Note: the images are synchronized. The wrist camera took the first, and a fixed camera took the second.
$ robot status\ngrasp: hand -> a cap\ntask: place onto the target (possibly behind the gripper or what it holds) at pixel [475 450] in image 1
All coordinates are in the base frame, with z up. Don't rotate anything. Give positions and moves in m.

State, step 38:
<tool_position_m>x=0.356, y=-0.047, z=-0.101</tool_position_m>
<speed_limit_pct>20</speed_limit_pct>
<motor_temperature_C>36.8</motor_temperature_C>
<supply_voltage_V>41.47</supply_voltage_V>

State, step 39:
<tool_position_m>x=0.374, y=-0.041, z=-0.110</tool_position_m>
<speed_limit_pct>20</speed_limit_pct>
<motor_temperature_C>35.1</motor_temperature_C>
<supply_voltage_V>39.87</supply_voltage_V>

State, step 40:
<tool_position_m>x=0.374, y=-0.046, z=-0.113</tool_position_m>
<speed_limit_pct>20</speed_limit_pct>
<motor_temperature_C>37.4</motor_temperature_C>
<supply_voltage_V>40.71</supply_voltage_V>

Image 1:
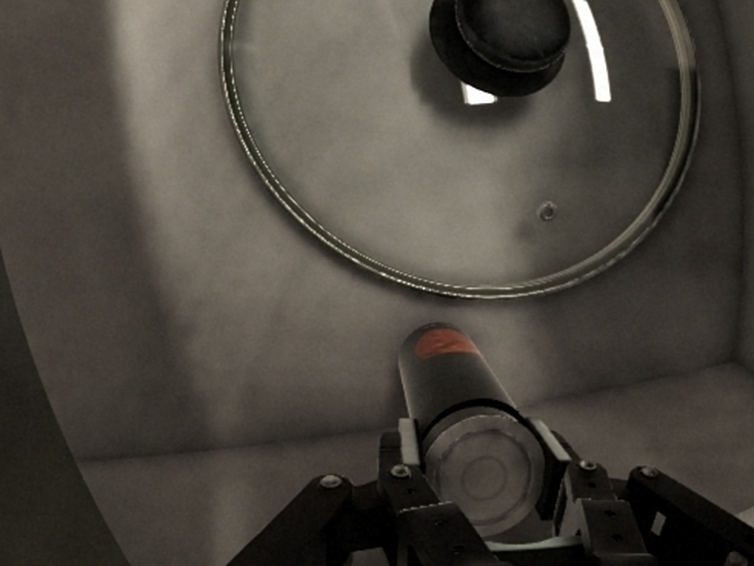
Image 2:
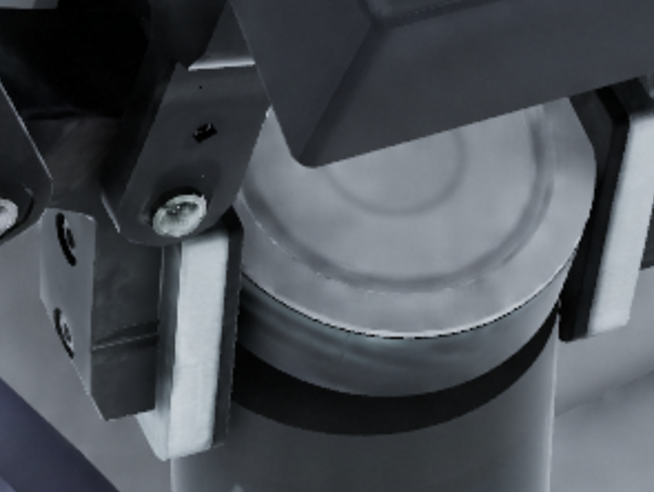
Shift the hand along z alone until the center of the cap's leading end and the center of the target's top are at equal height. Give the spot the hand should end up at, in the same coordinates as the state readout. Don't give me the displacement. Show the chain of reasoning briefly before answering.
Now at x=0.374, y=-0.046, z=-0.113
Move by x=0.000, y=0.000, z=-0.009
x: 0.374 + 0.000 = 0.374
y: -0.046 + 0.000 = -0.046
z: -0.113 - 0.009 = -0.122
Answer: x=0.374, y=-0.046, z=-0.122

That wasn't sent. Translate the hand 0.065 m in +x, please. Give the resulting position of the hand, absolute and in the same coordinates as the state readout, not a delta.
x=0.439, y=-0.046, z=-0.113
